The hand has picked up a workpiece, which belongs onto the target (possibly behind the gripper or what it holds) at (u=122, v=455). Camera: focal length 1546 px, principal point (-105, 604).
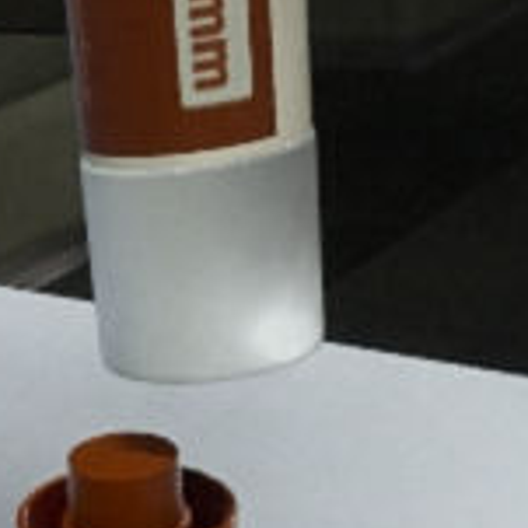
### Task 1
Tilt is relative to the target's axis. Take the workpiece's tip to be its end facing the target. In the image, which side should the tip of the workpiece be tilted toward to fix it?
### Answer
Left
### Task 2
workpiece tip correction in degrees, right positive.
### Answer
-2.8
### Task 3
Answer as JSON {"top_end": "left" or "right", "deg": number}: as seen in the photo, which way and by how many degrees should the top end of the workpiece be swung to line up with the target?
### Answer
{"top_end": "right", "deg": 2.8}
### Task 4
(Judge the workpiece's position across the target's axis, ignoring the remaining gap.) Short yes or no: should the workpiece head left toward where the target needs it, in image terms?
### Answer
Yes
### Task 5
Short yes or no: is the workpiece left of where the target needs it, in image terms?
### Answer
No
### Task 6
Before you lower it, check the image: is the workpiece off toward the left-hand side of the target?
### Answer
No
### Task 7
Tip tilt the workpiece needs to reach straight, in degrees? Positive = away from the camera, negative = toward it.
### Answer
+4.8°
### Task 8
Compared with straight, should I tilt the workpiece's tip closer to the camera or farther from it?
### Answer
Farther from the camera.
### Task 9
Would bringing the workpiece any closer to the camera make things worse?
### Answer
No
